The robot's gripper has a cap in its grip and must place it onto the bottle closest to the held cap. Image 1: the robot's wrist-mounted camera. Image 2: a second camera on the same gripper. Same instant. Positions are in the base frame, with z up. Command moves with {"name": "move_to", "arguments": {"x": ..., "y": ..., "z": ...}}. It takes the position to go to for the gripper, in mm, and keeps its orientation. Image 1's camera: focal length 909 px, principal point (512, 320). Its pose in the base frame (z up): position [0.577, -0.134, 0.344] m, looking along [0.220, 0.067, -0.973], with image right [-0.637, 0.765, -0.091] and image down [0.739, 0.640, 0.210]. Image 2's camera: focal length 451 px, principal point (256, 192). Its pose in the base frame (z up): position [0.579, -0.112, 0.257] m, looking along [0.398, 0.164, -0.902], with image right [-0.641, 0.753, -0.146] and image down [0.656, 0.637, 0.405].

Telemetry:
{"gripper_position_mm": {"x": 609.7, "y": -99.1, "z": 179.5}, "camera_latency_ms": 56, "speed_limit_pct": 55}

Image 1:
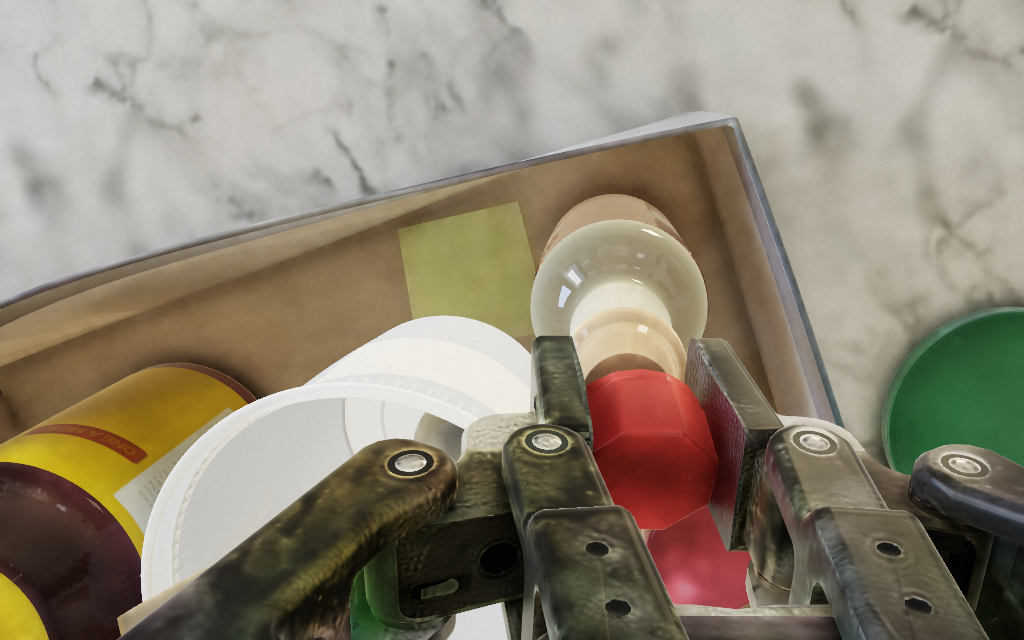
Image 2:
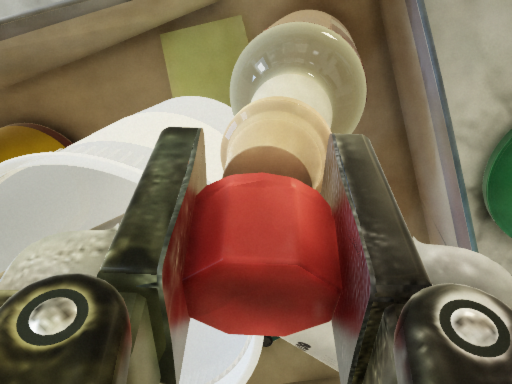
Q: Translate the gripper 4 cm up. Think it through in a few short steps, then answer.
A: Now at {"x": 609.7, "y": -99.1, "z": 179.5}
Move by {"x": 0.0, "y": 0.0, "z": 40.0}
x: 609.7 + 0.0 = 609.7
y: -99.1 + 0.0 = -99.1
z: 179.5 + 40.0 = 219.5
=> {"name": "move_to", "arguments": {"x": 609.7, "y": -99.1, "z": 219.5}}

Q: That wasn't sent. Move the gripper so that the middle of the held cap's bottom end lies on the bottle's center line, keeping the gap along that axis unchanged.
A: {"name": "move_to", "arguments": {"x": 609.9, "y": -99.6, "z": 179.5}}
